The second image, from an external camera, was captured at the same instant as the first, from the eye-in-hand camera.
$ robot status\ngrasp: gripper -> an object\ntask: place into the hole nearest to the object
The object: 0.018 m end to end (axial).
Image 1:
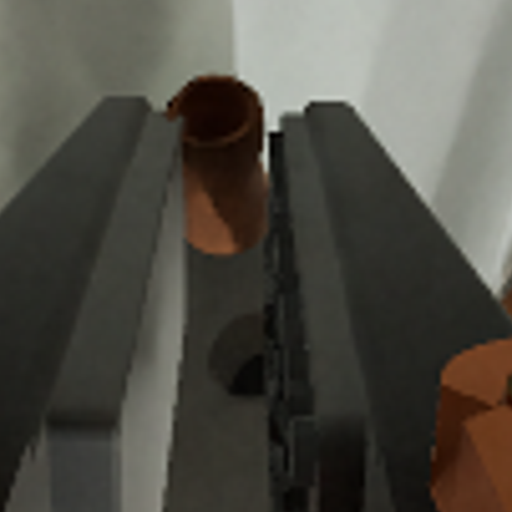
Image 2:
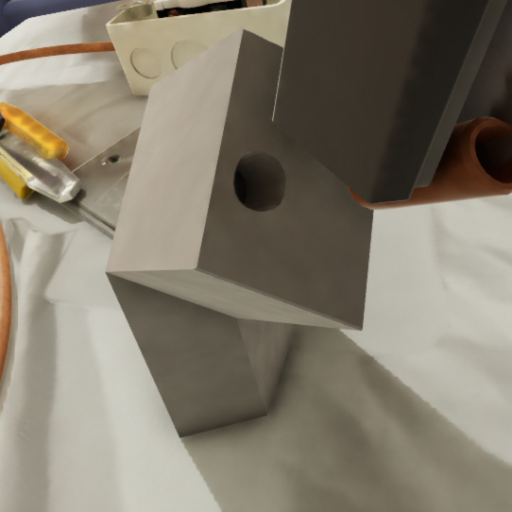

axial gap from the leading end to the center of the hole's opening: 22.0 mm
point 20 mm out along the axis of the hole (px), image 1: (222, 266)
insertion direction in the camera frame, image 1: [0.18, 0.35, 0.92]
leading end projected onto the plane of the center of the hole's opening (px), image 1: (267, 325)
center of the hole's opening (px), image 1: (257, 354)
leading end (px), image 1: (229, 223)

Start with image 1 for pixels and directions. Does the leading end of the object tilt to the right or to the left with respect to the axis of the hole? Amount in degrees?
left, 7°

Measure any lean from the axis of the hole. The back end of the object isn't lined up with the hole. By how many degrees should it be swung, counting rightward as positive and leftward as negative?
-7°

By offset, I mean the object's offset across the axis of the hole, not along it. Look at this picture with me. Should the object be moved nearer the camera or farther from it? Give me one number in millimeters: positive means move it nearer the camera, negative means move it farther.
+2.9 mm

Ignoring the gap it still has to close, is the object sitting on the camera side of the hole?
No
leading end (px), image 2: (369, 179)
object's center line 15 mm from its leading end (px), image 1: (216, 128)
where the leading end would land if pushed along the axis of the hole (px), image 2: (258, 201)
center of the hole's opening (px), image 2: (259, 181)

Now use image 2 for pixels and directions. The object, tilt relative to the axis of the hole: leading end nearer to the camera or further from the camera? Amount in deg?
further, 7°
